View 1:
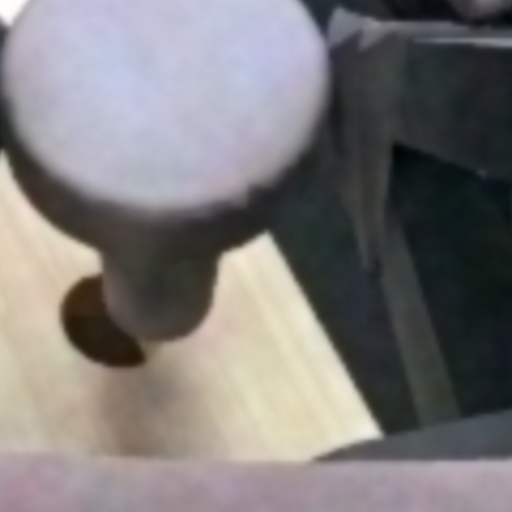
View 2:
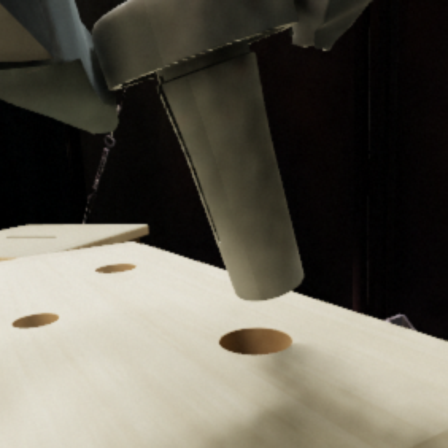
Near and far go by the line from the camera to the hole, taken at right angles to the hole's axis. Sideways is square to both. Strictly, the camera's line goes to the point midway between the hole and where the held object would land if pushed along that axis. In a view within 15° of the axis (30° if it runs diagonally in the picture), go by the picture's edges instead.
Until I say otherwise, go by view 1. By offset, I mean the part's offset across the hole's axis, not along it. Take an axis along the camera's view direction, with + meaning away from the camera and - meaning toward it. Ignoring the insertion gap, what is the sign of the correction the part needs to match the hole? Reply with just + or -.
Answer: +
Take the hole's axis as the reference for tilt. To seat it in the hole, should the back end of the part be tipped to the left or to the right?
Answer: right
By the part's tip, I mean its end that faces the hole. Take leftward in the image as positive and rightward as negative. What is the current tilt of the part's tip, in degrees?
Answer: -10.8°
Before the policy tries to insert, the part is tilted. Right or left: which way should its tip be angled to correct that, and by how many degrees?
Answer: Left, 10.8 degrees
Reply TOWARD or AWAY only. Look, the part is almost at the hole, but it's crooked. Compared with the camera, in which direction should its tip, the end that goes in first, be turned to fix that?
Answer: TOWARD
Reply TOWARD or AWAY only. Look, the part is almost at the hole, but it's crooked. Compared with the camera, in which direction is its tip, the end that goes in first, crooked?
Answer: AWAY
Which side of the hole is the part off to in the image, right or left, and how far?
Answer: Right, 3.8 mm
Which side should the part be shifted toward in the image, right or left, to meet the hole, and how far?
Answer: Left, 3.8 mm
